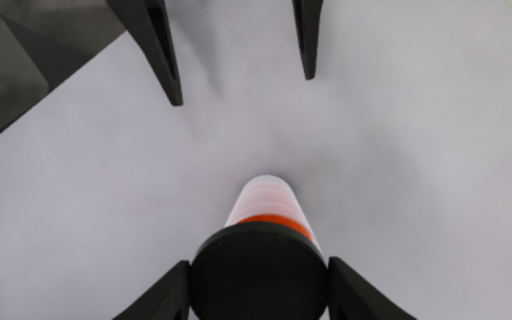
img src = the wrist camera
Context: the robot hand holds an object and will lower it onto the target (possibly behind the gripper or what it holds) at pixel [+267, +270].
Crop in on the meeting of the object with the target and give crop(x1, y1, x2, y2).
crop(150, 50, 420, 320)
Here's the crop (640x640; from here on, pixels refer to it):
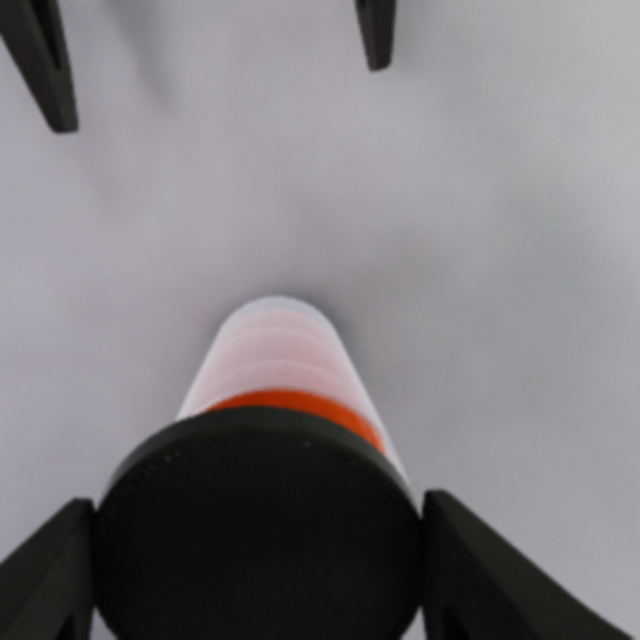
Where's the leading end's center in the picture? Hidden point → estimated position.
[256, 549]
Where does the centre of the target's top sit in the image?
[277, 522]
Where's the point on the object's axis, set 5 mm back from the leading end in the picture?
[256, 574]
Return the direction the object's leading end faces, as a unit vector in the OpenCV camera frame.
[0.02, -0.34, 0.94]
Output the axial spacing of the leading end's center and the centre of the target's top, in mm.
16.7 mm
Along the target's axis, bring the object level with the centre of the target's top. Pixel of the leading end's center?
[259, 504]
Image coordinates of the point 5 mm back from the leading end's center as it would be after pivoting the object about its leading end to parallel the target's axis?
[256, 565]
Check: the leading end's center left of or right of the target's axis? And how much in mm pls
Left, 3.1 mm
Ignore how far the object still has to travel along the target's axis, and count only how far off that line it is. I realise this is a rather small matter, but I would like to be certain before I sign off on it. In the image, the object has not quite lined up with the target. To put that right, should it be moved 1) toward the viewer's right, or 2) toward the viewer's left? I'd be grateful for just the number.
1
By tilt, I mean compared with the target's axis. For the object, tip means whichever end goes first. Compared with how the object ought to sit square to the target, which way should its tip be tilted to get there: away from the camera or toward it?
Away from the camera
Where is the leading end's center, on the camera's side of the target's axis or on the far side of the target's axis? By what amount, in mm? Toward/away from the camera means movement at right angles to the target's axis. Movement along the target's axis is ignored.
Camera's side, 2.9 mm
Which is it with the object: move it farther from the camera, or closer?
Move it farther from the camera, 2.9 mm.
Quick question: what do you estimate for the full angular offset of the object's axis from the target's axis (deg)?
16 degrees
